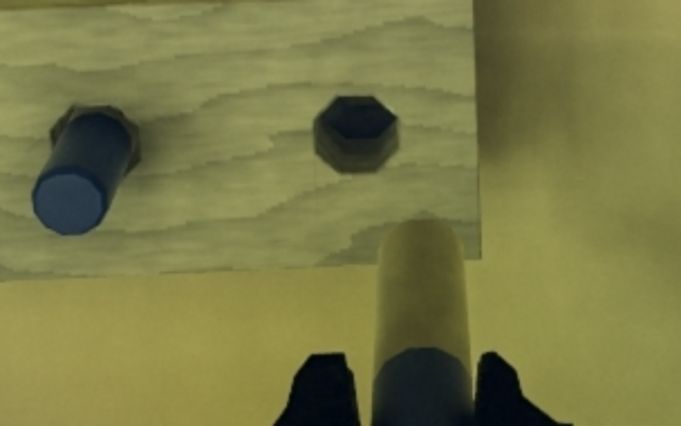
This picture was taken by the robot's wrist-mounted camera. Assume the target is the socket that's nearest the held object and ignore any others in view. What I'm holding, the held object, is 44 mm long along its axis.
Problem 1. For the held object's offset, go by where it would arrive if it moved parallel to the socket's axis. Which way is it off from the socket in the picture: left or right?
Right
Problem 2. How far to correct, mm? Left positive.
7.9 mm
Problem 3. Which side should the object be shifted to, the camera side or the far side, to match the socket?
The far side, 2.6 mm.
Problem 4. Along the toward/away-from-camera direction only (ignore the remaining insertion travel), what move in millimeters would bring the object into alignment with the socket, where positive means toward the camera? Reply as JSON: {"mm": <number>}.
{"mm": -2.6}
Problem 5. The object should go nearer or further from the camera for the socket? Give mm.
Further, 2.6 mm.
